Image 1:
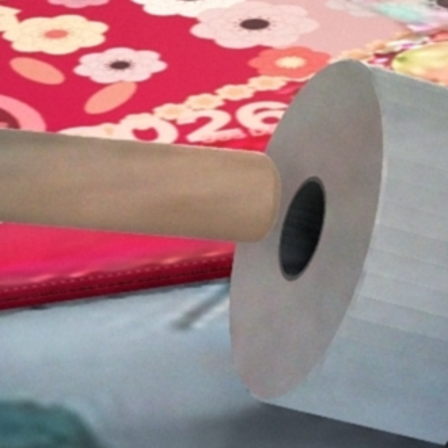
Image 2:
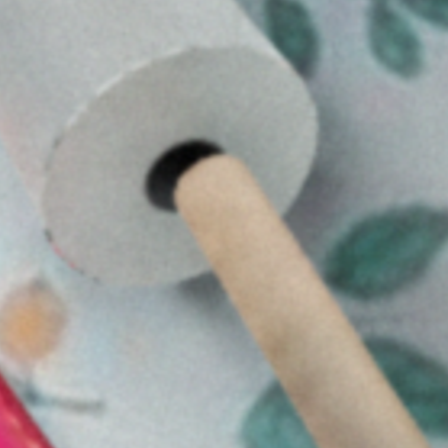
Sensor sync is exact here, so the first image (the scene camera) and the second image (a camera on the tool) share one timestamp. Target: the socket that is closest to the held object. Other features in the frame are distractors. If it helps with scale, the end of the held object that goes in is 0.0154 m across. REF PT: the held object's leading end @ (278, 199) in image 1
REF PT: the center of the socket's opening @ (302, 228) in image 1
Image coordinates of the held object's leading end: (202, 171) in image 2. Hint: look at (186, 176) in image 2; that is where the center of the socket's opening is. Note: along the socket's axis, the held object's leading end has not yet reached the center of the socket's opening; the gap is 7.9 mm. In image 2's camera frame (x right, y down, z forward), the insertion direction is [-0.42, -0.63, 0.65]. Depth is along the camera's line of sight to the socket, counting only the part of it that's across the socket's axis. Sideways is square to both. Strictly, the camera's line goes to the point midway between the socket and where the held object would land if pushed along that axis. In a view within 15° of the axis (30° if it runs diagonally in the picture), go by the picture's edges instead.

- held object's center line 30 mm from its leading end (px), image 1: (102, 184)
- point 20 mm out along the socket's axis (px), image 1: (195, 200)
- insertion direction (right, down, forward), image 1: [0.91, 0.24, 0.34]
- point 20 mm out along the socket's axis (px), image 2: (227, 238)
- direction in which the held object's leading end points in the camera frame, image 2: [-0.47, -0.74, 0.48]
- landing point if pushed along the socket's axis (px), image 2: (186, 148)
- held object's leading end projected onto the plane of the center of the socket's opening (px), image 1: (320, 211)

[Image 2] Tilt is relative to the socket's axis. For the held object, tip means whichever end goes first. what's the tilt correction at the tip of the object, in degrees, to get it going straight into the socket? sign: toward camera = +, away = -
-12°

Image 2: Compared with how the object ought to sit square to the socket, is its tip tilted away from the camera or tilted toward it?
Toward it

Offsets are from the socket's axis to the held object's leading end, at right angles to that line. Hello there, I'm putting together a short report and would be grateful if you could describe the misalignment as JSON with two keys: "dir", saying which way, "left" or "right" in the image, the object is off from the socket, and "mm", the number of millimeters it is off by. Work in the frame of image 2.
{"dir": "right", "mm": 3.1}

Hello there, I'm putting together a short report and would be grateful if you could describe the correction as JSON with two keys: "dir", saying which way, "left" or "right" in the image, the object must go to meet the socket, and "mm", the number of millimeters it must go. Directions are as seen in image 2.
{"dir": "left", "mm": 3.1}

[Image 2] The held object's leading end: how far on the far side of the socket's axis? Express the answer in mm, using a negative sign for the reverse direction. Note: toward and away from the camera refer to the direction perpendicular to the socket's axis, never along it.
-6.4

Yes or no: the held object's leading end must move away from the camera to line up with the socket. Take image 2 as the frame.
yes

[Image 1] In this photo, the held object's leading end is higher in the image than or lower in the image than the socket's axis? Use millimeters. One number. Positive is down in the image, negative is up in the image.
-3.7

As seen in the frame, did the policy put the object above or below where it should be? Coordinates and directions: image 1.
Above

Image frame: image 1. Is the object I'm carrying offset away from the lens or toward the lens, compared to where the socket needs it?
It's offset toward the lens.

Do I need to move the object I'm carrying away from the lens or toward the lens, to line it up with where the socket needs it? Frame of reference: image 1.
I need to move it away from the lens.
